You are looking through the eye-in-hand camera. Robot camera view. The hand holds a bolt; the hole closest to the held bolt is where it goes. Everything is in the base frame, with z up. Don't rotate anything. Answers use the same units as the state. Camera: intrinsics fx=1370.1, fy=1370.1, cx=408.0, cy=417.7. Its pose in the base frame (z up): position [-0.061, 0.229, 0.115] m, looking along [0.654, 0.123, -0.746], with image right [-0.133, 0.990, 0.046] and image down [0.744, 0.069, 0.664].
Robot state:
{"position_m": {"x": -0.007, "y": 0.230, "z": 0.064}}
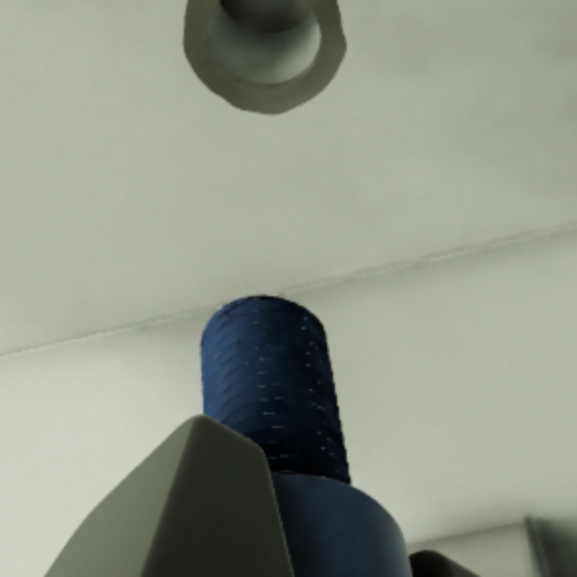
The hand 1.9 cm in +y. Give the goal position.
{"x": -0.007, "y": 0.249, "z": 0.064}

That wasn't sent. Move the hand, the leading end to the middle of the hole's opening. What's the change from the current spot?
{"x": -0.007, "y": -0.001, "z": -0.030}
